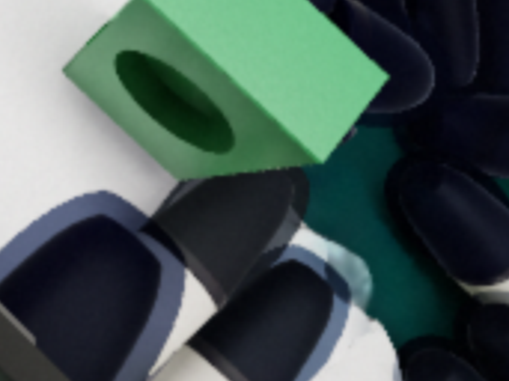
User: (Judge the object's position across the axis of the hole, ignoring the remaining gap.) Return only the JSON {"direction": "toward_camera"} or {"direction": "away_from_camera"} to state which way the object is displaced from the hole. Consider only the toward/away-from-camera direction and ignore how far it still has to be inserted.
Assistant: {"direction": "toward_camera"}

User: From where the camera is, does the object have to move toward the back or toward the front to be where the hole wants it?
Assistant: back

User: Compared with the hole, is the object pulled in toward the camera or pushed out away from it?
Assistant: Pulled in

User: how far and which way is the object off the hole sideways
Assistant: 14.0 mm right

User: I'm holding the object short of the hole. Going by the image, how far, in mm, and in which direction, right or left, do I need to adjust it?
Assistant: 14.0 mm, left

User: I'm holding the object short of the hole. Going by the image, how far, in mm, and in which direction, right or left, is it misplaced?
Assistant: 14.0 mm, right
